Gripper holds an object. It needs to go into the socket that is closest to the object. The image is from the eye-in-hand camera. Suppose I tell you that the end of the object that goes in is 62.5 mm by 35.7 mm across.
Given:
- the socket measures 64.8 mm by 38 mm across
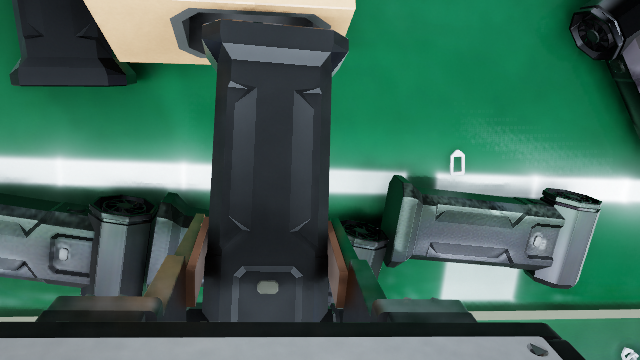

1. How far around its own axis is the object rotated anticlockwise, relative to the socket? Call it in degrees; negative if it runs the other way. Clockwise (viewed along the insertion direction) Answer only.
0
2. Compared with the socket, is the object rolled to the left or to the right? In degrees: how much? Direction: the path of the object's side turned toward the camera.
0 degrees
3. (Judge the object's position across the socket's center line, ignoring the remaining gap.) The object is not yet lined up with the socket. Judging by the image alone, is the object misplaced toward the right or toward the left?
Toward the right
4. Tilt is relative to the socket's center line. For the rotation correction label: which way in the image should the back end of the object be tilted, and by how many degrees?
Right, 3°
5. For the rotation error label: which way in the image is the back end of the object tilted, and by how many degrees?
Left, 3°
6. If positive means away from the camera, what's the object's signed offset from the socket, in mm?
-19.2 mm
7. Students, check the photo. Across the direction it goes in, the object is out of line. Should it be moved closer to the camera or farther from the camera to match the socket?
Farther
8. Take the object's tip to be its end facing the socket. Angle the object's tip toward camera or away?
away
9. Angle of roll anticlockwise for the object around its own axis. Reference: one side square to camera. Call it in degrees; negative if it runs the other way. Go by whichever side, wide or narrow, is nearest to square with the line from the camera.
-2
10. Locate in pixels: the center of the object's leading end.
(276, 41)
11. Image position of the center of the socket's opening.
(252, 37)
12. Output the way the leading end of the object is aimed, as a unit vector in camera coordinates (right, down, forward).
[0.03, -0.99, 0.11]
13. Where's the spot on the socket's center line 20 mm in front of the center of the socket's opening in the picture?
(253, 74)
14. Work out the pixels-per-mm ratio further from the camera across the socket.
1.1
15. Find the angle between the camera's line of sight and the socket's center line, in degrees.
58 degrees
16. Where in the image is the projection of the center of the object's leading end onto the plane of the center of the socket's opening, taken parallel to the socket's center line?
(275, 15)
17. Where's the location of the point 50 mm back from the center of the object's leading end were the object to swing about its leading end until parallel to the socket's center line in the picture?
(278, 147)
